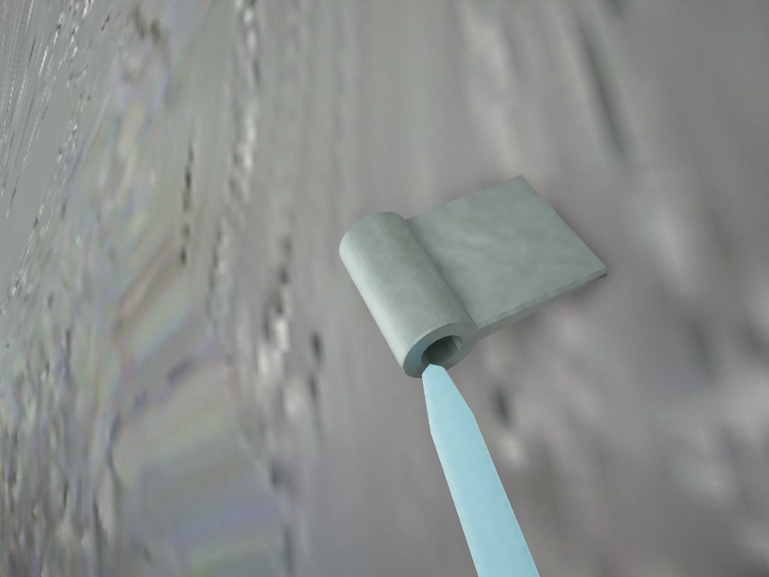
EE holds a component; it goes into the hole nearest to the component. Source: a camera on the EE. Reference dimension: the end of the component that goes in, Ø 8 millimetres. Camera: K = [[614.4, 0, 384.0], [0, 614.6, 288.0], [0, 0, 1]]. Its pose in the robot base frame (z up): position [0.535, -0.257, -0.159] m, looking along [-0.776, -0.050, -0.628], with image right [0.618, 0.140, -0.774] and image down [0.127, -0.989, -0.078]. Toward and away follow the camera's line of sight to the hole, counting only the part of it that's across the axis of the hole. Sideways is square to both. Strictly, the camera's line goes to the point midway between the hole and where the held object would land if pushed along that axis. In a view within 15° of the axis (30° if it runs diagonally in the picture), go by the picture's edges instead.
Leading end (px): x=429, y=363
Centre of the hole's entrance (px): x=441, y=350
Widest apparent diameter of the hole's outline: 45 px
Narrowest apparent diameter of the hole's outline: 22 px
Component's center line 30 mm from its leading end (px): x=486, y=517
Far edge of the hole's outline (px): x=446, y=360
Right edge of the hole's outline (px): x=461, y=338
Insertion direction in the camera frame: [-0.41, -0.69, 0.59]
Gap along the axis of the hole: 1.1 mm
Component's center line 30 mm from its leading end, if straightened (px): x=514, y=507
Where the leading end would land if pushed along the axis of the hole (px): x=427, y=359

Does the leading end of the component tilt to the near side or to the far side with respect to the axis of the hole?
Far side

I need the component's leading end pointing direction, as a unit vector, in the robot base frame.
[-0.74, 0.66, -0.14]

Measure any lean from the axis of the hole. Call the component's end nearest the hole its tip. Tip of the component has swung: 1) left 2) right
2

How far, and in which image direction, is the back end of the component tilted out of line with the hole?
9° to the left

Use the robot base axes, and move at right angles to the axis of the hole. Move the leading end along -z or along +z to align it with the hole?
-z

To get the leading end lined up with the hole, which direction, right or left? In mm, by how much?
Right, 3.2 mm

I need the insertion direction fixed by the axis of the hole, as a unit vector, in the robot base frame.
[-0.80, 0.60, 0.00]
